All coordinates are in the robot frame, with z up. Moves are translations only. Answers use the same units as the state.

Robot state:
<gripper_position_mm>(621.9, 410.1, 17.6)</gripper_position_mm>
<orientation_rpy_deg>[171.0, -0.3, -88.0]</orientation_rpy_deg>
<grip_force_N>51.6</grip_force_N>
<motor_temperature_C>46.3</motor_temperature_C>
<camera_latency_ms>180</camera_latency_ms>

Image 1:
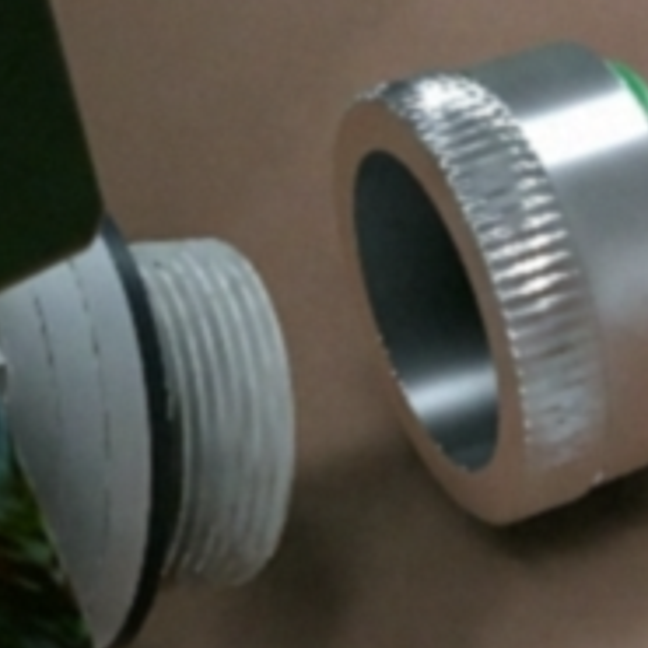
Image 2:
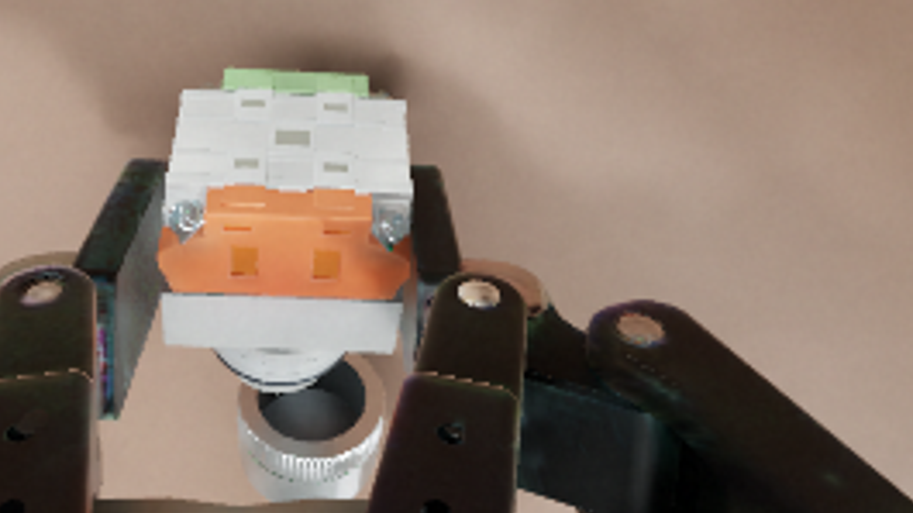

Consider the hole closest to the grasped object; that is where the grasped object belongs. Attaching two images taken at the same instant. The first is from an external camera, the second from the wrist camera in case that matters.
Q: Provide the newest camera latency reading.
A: 180 ms
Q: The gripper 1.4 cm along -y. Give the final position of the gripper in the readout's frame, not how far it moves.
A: (621.9, 396.1, 17.6)
